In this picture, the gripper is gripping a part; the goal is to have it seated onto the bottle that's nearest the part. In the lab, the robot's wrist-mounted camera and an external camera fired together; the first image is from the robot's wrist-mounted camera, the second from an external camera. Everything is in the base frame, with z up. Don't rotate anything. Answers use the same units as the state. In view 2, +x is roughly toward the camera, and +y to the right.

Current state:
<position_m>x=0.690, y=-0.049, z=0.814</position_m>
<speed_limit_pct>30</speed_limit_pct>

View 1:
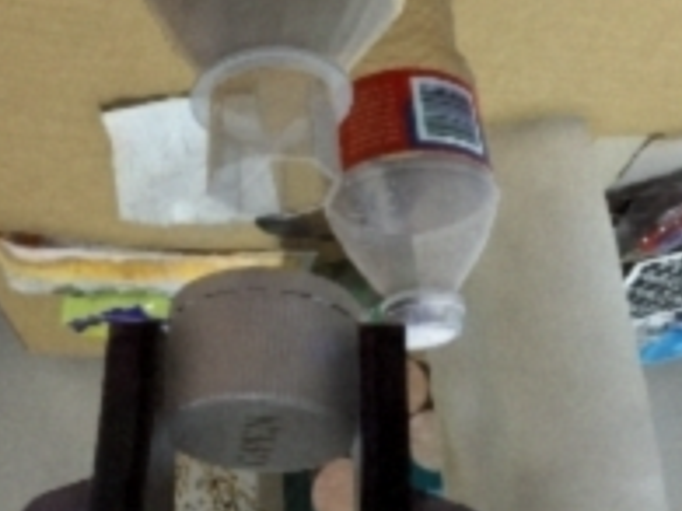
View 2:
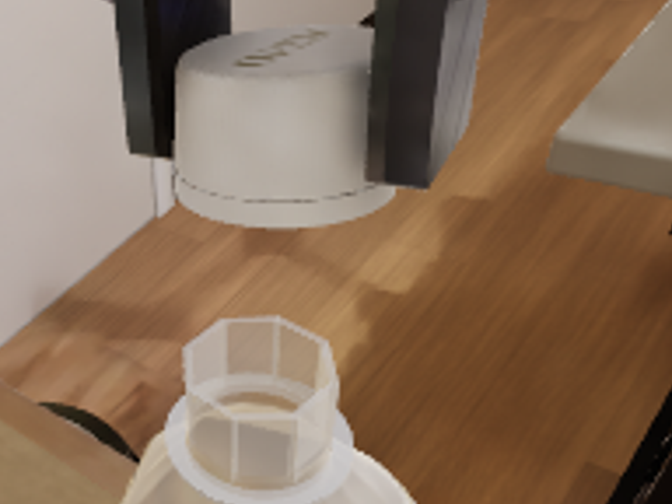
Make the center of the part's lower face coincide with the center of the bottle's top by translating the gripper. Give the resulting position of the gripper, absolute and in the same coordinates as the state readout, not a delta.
x=0.700, y=-0.053, z=0.784
